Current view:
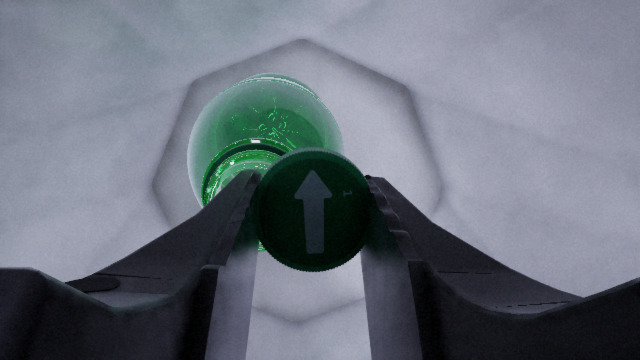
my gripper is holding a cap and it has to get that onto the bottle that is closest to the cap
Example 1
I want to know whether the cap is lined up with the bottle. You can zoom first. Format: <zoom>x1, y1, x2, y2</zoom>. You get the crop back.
<zoom>170, 30, 500, 360</zoom>
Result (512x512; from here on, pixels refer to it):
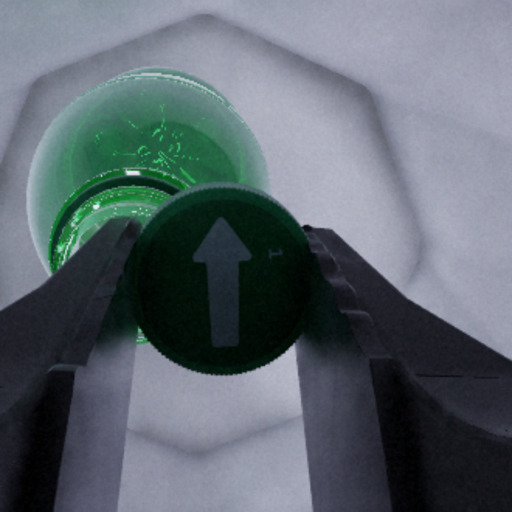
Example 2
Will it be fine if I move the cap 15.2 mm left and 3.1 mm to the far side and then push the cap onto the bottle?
Not yet. Swing the cap's tail end 6.3° to the far side, pivoting on its leading end. Then make that move, and slide it straight on.
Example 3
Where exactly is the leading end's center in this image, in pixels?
(221, 271)
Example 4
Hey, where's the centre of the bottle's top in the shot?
(130, 277)
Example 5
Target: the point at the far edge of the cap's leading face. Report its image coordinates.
(215, 358)
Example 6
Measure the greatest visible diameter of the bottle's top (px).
147 px
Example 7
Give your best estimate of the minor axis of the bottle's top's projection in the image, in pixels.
139 px
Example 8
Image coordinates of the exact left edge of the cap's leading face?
(131, 265)
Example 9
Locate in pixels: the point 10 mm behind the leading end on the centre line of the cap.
(222, 281)
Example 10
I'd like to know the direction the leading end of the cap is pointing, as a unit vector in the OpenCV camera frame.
[-0.03, -0.11, 0.99]
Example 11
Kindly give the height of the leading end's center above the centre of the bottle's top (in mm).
3.9 mm
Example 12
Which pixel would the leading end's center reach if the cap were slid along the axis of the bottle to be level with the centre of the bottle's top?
(220, 265)
